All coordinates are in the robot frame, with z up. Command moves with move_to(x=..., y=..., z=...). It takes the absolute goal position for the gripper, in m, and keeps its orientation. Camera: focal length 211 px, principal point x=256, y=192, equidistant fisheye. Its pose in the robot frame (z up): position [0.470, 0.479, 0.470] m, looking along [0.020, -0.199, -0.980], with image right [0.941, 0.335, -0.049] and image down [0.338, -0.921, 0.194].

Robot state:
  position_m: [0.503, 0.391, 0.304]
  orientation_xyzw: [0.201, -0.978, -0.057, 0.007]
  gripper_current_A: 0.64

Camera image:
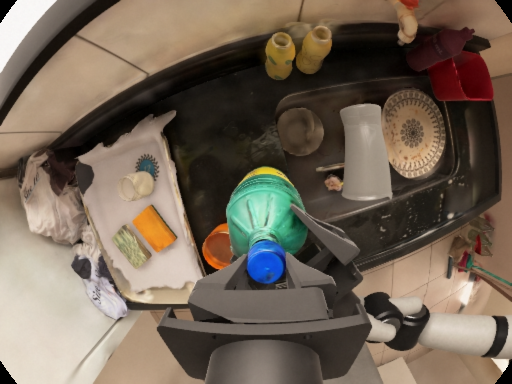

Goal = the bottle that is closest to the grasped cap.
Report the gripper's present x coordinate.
0.503
